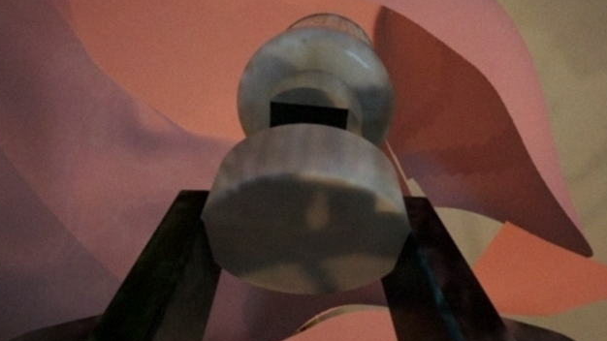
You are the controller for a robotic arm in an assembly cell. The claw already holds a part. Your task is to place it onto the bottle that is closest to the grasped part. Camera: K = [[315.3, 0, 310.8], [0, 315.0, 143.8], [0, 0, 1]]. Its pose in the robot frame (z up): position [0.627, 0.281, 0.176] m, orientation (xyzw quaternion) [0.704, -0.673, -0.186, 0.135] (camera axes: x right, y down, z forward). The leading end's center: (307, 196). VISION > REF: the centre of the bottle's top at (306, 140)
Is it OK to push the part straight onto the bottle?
No. Tilt the part's rear end 5° left and 13° to the near side, pivoting on its leading end. Move the part 2.5 mm left and 1.8 mm to the near side. Then guide it straight on.
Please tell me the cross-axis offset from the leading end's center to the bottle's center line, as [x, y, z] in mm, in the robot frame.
[2.2, 2.2, 0.0]
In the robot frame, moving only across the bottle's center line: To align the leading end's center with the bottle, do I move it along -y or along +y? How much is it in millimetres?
+y, 2.2 mm
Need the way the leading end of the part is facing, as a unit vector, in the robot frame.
[0.23, 0.05, -0.97]
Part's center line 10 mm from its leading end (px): (304, 236)
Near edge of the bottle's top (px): (316, 87)
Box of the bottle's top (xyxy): [253, 87, 362, 186]
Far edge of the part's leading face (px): (295, 246)
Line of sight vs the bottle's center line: 26°
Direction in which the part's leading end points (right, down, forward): [0.03, -0.64, 0.77]
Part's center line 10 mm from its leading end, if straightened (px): (302, 227)
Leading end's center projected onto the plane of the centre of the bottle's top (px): (314, 148)
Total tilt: 14°
